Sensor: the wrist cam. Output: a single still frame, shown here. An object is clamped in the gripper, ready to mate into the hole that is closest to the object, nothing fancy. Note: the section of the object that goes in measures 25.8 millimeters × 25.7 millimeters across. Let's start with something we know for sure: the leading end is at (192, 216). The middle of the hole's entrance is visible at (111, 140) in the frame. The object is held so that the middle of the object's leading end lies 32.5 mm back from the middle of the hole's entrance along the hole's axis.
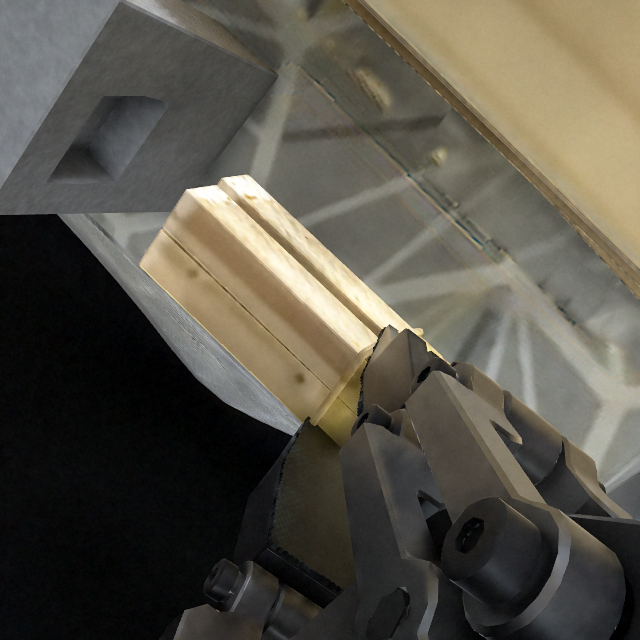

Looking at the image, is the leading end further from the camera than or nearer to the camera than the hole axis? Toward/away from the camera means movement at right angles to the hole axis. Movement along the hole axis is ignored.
nearer
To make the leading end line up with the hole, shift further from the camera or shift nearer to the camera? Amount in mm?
7 mm further
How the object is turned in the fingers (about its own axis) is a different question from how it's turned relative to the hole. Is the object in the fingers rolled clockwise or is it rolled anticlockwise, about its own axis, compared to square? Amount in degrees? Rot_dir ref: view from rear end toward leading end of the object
6.6 degrees anticlockwise
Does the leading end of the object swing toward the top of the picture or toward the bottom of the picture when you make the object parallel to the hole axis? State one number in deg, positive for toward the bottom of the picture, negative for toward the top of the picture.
-0.4
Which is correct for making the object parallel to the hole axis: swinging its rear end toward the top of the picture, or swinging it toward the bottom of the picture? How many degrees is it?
0.4 degrees down
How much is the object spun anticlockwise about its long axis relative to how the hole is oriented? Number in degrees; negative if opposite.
7.8
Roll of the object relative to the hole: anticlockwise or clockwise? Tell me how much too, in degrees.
7.8 degrees anticlockwise
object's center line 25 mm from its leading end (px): (266, 286)
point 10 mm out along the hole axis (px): (138, 166)
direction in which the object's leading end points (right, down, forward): [-0.72, -0.68, 0.12]
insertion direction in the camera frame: [-0.72, -0.69, 0.11]
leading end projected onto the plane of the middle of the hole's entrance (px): (101, 129)
